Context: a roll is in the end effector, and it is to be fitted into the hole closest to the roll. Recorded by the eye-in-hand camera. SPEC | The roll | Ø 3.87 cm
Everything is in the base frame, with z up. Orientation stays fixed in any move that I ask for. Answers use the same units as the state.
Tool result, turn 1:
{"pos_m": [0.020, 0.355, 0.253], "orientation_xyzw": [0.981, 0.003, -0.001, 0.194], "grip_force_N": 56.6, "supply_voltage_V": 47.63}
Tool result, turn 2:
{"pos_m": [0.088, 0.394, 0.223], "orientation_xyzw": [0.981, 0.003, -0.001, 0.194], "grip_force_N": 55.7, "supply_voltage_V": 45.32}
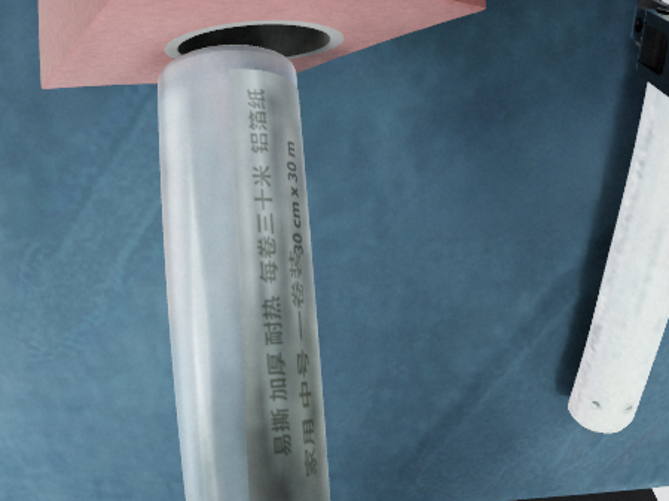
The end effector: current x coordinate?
0.088
